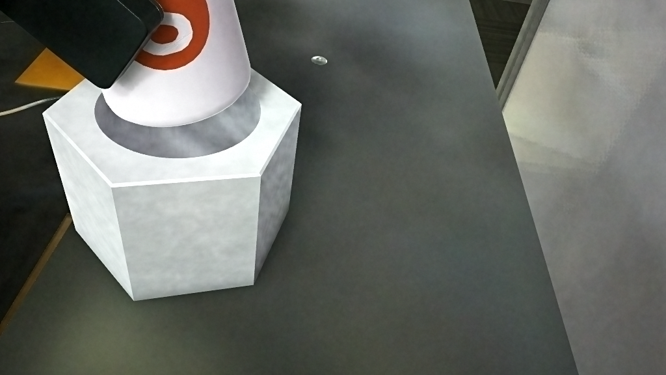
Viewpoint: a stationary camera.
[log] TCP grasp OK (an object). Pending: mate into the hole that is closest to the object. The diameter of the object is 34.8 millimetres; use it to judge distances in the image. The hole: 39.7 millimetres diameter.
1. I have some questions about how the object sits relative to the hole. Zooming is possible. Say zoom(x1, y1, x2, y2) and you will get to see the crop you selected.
zoom(10, 0, 370, 360)
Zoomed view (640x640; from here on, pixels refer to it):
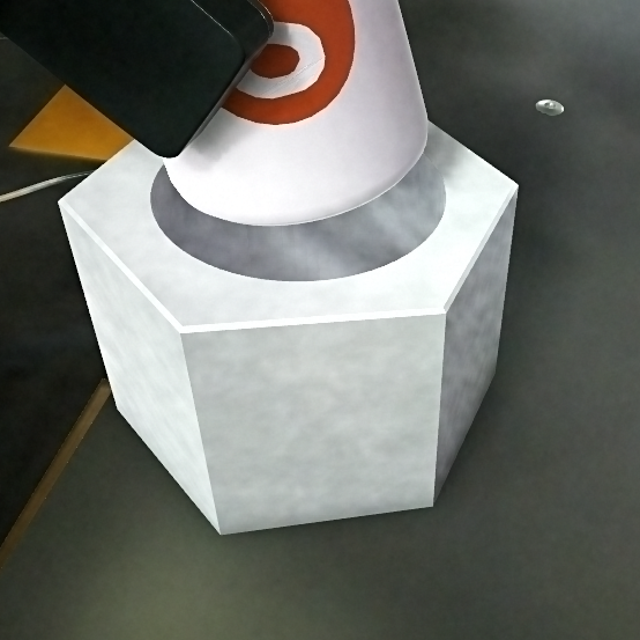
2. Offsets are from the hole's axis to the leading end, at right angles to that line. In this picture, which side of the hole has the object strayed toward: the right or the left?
It has strayed toward the right.
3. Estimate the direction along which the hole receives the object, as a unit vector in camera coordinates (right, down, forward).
[-0.14, 0.72, 0.68]
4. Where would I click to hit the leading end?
(306, 160)
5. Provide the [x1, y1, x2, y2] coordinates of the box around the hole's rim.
[150, 115, 446, 280]
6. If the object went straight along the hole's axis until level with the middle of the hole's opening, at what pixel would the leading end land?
(308, 186)
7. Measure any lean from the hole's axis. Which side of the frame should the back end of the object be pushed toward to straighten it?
Right
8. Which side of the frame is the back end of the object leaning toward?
Left
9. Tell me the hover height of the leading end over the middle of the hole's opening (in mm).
4.4 mm
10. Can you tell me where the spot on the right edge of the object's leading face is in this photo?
(426, 138)
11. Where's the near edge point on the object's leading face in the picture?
(309, 229)
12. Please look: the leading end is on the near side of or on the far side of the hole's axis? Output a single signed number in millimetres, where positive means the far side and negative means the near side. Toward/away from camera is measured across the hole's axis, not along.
0.6
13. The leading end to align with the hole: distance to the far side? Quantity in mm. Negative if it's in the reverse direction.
-0.6
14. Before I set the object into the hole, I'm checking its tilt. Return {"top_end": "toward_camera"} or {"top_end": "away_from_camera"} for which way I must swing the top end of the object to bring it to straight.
{"top_end": "toward_camera"}
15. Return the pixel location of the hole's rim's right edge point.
(444, 186)
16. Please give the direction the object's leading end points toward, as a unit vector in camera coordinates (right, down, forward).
[0.06, 0.73, 0.68]
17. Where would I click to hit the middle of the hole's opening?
(303, 189)
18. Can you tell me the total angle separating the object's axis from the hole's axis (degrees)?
12°
